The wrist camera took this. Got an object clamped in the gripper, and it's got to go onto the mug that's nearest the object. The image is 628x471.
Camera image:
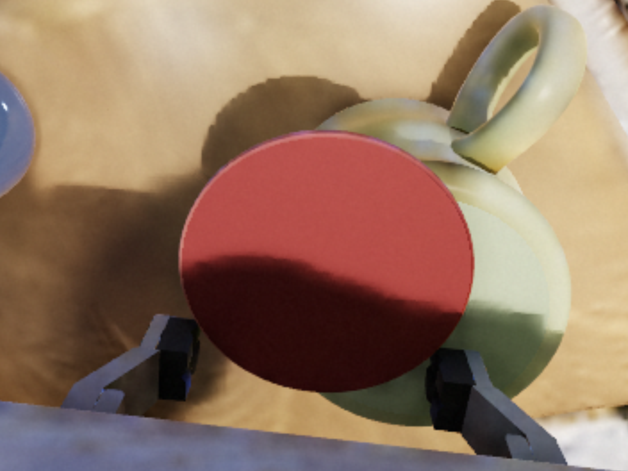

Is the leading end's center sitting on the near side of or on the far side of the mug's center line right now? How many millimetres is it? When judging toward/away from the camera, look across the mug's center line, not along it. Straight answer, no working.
near side, 22 mm
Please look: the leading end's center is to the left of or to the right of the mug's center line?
left
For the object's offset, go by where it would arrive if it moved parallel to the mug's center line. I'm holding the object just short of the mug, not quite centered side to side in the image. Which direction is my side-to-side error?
Leftward.
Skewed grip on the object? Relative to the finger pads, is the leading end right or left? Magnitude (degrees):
Unclear from this view: probably between 26° left and 6° right. I'd look again from closer, or from another side.
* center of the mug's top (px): [418, 313]
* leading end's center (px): [325, 266]
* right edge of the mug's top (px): [569, 304]
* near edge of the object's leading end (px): [309, 129]
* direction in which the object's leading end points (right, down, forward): [0.03, -0.27, 0.96]
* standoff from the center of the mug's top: 3 mm
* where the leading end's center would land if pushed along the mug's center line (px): [325, 260]
